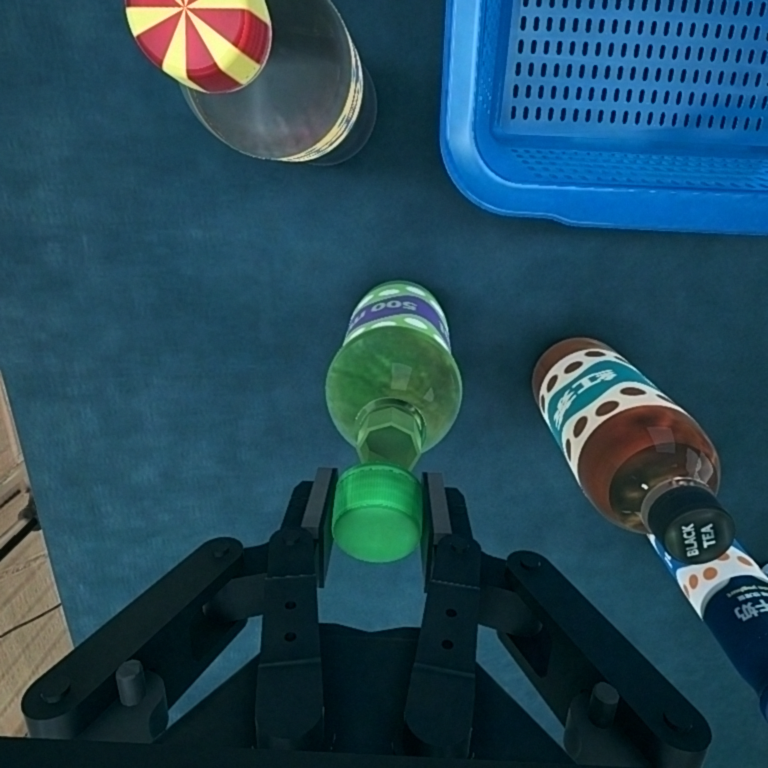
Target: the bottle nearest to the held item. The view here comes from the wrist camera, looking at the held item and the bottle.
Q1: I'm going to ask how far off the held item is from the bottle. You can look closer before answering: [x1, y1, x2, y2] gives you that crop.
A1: [300, 410, 480, 590]
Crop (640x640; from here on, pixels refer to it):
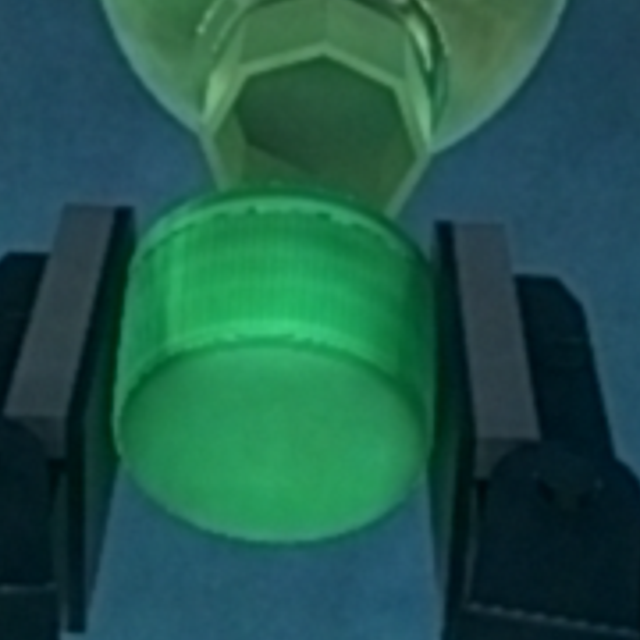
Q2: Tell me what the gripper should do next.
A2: Tilt the held item's rear end 14° to the near side, pivoting on its leading end. Move the held item 2.0 mm right and 3.7 mm to the near side. Then push it straight on.
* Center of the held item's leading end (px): (281, 297)
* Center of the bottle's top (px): (315, 147)
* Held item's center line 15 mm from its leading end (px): (273, 416)
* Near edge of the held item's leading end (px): (292, 181)
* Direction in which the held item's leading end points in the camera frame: [0.04, -0.57, 0.82]
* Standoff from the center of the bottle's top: 25.0 mm
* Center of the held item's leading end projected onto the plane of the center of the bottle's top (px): (294, 175)
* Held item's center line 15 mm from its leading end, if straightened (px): (272, 385)
